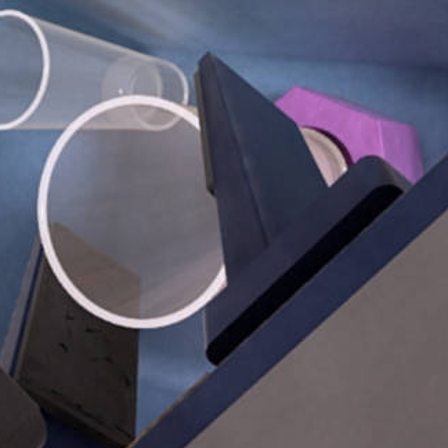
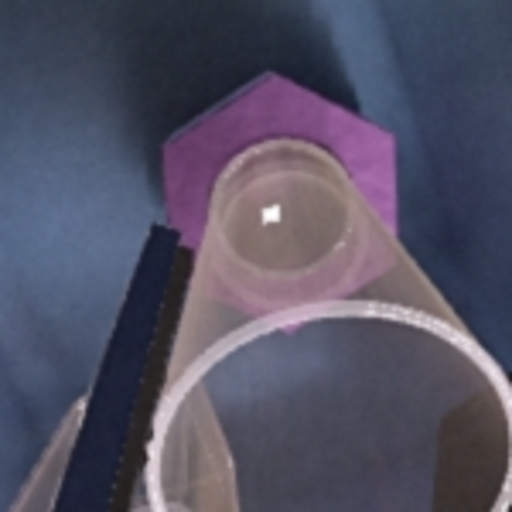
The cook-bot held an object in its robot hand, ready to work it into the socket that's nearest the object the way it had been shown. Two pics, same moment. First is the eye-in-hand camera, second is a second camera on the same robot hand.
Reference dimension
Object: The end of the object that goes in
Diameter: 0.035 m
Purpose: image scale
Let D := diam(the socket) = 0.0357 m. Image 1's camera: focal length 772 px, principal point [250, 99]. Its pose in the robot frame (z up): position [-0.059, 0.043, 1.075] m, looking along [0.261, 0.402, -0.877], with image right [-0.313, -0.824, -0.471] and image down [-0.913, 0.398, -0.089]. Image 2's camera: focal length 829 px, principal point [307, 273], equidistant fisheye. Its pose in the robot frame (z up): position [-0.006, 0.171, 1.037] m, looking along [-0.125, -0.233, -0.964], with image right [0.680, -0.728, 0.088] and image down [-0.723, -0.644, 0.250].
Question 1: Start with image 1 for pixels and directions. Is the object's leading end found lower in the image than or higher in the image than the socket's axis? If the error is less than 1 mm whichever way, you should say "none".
none
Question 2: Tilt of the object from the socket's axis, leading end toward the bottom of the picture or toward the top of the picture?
Up
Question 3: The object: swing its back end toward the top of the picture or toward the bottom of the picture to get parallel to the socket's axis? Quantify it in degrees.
3° up
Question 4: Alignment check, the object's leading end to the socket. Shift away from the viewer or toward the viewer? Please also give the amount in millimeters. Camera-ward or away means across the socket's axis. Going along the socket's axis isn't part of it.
0 mm
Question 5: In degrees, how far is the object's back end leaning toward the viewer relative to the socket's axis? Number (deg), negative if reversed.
7
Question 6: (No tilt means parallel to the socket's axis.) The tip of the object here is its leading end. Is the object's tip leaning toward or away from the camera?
It's leaning away from the camera.
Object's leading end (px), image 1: [298, 180]
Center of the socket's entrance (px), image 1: [304, 180]
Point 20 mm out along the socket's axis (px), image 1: [277, 180]
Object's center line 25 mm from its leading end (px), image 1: [271, 184]
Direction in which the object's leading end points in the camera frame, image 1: [0.37, 0.04, 0.93]
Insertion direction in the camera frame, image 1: [0.47, 0.09, 0.88]
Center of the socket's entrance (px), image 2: [282, 206]
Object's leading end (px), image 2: [283, 209]
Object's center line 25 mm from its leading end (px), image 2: [291, 246]
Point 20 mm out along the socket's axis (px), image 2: [287, 223]
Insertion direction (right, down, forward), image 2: [-0.09, -0.25, 0.96]
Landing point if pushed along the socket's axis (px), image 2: [282, 206]
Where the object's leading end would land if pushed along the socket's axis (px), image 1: [304, 180]
